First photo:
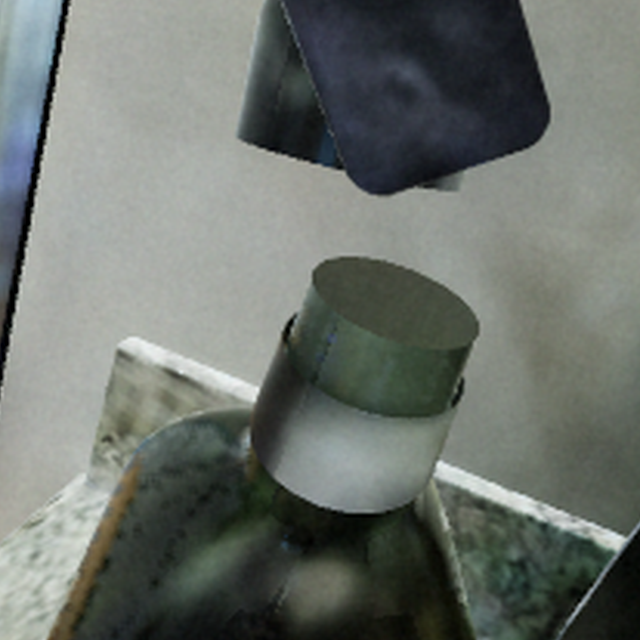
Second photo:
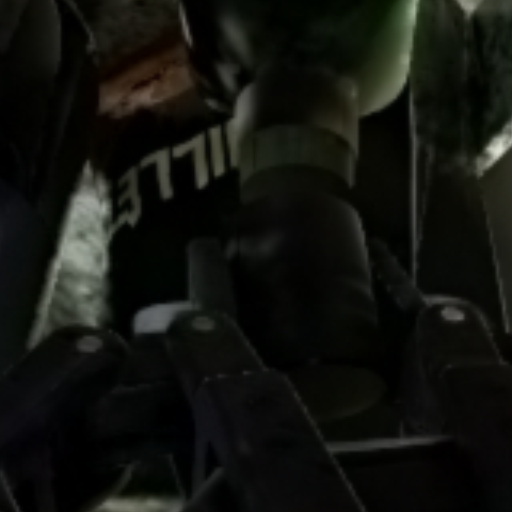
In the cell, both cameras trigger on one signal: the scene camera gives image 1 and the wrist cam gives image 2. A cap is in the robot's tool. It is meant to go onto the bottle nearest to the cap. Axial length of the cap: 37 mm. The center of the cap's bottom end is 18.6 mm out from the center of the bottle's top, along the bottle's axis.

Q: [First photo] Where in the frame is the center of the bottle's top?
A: (398, 297)

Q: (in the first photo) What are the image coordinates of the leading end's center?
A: (352, 162)

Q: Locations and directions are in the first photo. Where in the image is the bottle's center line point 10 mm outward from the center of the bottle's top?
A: (420, 240)

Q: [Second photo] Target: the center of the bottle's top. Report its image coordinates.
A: (295, 196)

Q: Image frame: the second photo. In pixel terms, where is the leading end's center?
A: (289, 235)

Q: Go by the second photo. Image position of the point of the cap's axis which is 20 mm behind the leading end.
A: (300, 317)

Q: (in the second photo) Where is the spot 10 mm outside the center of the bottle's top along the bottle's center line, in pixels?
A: (295, 232)

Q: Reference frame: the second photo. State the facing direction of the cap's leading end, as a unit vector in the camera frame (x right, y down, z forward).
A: [-0.02, -0.81, 0.59]

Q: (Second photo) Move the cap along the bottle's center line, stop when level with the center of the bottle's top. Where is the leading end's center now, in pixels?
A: (291, 164)

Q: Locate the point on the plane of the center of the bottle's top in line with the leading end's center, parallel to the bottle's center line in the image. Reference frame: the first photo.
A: (313, 280)

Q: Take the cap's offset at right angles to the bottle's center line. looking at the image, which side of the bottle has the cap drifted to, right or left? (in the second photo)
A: left

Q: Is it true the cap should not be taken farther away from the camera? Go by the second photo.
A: No

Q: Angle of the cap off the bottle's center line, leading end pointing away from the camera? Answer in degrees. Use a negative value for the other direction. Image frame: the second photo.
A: 5

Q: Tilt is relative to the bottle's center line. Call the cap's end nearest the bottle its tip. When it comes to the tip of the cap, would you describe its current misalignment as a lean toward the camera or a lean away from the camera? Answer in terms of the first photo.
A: Toward

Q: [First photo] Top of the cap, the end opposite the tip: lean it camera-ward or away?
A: Camera-ward

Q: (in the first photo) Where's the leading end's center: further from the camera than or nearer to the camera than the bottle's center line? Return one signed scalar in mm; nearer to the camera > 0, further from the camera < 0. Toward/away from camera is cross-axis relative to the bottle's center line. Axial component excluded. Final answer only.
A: 3.9
